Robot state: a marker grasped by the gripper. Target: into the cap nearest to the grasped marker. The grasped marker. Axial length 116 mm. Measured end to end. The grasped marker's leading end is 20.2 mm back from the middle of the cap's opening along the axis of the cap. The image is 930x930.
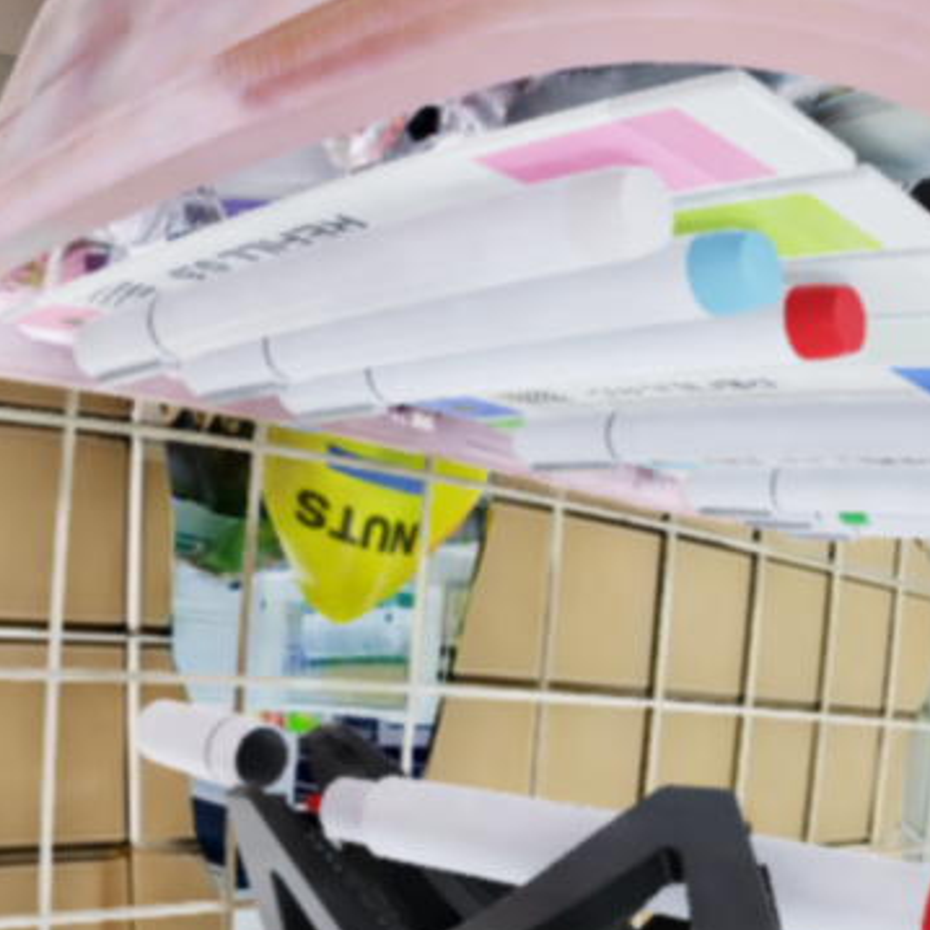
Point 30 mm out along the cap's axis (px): (357,784)
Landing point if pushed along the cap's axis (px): (246,783)
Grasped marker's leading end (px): (307,802)
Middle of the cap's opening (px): (261,757)

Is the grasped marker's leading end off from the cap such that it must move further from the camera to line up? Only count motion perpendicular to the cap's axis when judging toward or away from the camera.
Yes

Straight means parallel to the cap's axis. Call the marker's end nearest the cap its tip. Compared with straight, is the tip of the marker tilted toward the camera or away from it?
The tip is tilted 12° toward the camera.

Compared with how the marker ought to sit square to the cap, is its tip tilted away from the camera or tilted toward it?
Toward it
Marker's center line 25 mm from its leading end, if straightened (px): (396,830)
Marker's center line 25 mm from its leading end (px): (422,822)

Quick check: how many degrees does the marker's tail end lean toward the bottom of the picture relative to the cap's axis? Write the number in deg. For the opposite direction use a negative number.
-5

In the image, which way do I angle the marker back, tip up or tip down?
Tip up
